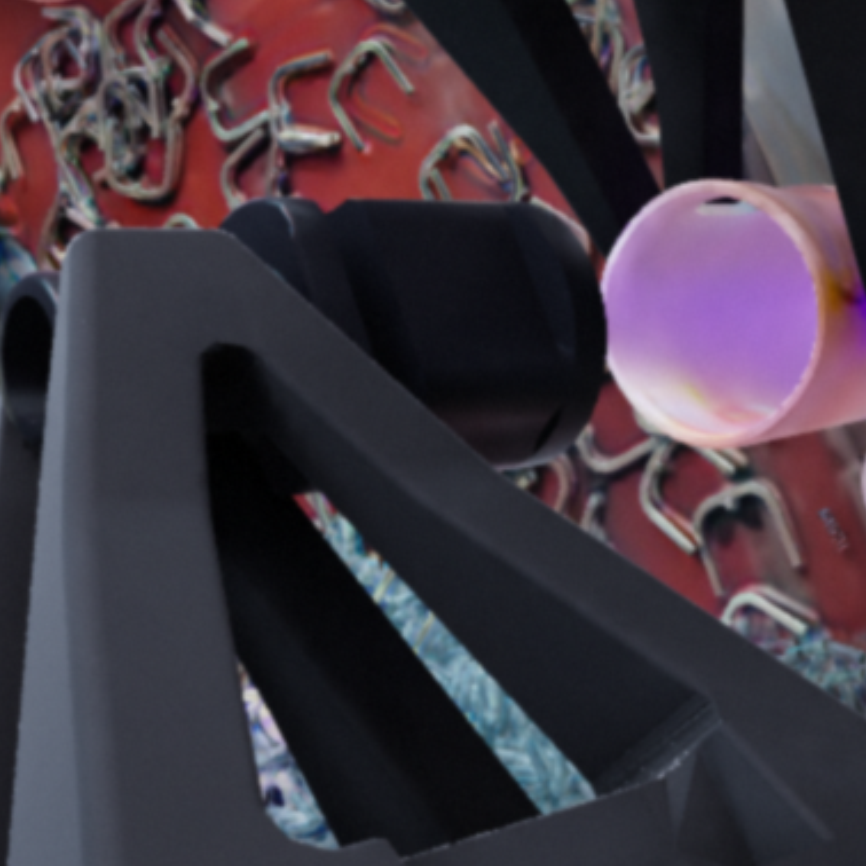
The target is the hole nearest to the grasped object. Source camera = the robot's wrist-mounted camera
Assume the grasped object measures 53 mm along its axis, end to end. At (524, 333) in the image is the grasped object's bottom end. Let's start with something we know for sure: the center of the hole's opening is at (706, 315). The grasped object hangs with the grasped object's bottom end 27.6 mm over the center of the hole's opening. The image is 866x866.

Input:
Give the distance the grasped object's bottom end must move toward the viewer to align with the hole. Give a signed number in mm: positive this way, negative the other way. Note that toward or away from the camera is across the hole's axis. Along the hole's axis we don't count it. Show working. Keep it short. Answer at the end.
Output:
Leading end at (524, 333), hole at (706, 315)
Gap along the axis ≈ 27.6 mm
Pushed straight in, it lands at (665, 321)
Its miss has a component of 42.0 px away from the viewer
Scale that way ≈ 7.33 px/mm
Offset = 42.0 / 7.33 = 5.7 mm
So: 5.7
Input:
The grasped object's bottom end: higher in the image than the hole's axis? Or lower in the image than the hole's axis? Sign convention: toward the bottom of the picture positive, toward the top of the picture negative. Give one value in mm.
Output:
0.4
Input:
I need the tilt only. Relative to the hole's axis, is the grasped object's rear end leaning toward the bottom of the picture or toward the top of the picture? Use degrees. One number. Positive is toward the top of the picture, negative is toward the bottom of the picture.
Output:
1
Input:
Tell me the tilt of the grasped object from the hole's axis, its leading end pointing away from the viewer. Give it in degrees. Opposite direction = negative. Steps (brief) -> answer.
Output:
Leading end at (524, 333)
50 mm back along its center line: (60, 357)
If it were straight, that would be at (143, 366)
The difference has a component of 95.5 px away from the viewer
At about 8.21 px/mm, that's 95.5 / 8.21 = 11.6 mm
Its rear end leans asin(11.6 / 50) = 13° that way, so its leading end points toward the viewer
So: -13
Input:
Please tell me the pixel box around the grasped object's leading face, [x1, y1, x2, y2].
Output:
[445, 202, 613, 465]
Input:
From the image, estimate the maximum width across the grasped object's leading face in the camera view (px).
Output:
264 px
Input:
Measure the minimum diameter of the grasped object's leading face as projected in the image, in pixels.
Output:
168 px
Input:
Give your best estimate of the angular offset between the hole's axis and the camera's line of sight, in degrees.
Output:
31°
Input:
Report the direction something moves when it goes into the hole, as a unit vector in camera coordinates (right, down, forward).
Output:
[0.54, -0.04, 0.84]
